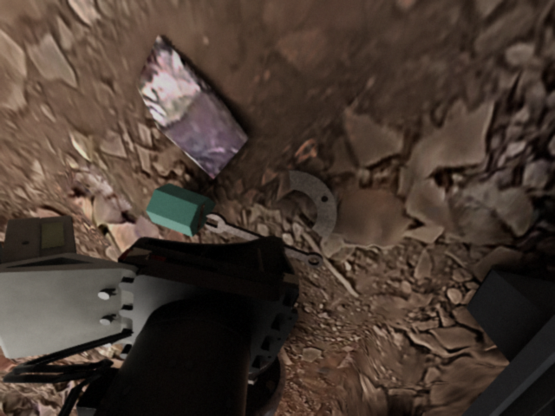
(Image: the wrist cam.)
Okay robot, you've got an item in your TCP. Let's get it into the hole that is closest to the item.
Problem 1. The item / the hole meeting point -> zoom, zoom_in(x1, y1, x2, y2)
zoom_in(170, 170, 270, 270)
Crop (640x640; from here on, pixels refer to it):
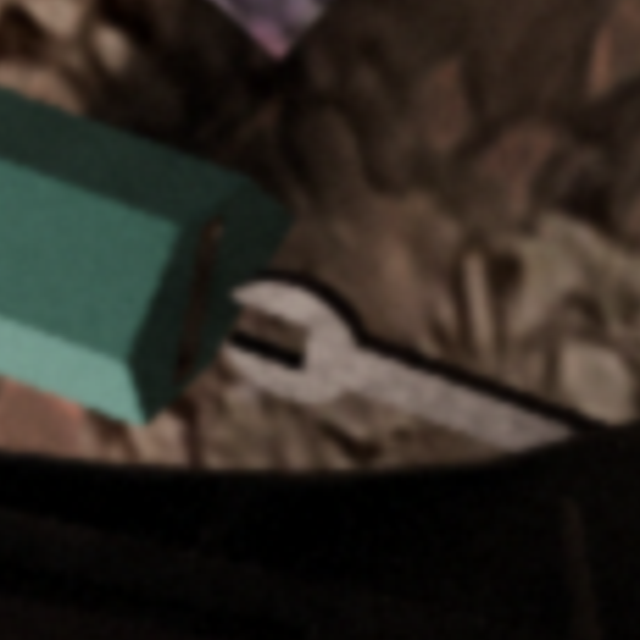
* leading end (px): [233, 313]
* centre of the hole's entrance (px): [197, 301]
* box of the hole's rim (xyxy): [175, 225, 220, 376]
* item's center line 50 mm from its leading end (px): [533, 426]
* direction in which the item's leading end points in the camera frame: [-0.94, -0.35, 0.02]
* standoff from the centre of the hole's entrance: 6.4 mm
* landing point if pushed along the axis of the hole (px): [195, 299]
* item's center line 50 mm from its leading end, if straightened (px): [533, 425]
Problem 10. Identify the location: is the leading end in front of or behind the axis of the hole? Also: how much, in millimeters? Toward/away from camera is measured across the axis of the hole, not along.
Can't tell exactly from this view: probably between 7.0 mm in front and 4.0 mm behind. A closer look or another angle would help.
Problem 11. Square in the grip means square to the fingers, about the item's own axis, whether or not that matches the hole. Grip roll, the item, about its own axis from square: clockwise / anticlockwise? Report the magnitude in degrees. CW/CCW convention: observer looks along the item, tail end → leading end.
anticlockwise, 10°
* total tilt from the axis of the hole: 0°
